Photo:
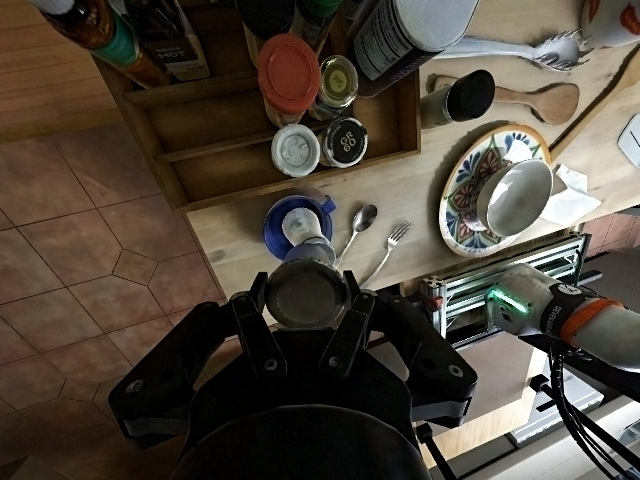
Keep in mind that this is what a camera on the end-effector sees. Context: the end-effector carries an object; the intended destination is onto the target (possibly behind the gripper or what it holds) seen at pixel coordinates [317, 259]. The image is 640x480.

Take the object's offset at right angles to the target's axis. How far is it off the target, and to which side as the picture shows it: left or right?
13.0 mm to the left

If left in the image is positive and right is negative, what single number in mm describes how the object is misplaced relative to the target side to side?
+13.0 mm

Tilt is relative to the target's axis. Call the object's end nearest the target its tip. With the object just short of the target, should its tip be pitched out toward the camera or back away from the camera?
Out toward the camera

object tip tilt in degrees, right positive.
8

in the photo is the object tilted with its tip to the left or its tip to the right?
right

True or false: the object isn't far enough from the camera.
True
